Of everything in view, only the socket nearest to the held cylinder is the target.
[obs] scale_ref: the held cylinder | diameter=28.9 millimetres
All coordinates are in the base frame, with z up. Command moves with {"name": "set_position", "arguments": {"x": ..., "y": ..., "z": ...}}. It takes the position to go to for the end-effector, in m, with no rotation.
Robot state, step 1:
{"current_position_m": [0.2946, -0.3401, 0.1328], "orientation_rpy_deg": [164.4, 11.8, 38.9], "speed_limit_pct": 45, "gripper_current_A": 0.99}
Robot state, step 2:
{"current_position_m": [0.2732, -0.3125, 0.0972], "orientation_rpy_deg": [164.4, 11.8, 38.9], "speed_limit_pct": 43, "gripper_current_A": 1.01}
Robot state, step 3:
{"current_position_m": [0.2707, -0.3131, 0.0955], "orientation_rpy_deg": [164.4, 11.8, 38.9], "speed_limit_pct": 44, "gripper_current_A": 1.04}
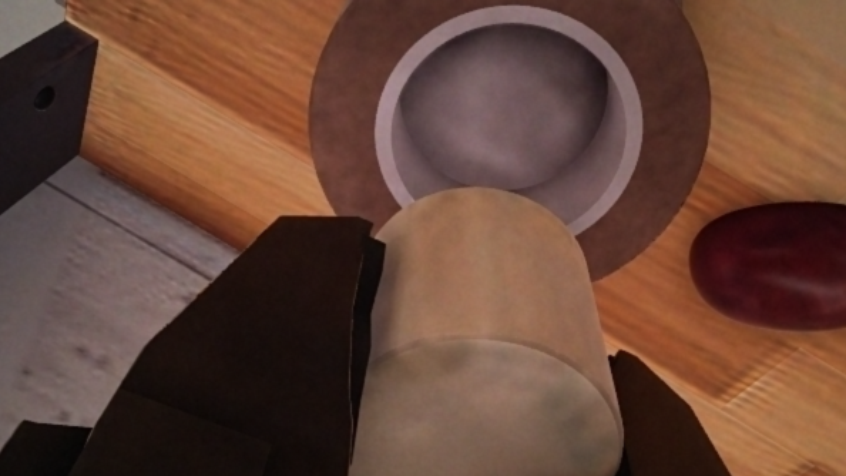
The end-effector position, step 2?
[0.2732, -0.3125, 0.0972]

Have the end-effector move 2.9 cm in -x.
{"name": "set_position", "arguments": {"x": 0.2417, "y": -0.3131, "z": 0.0955}}
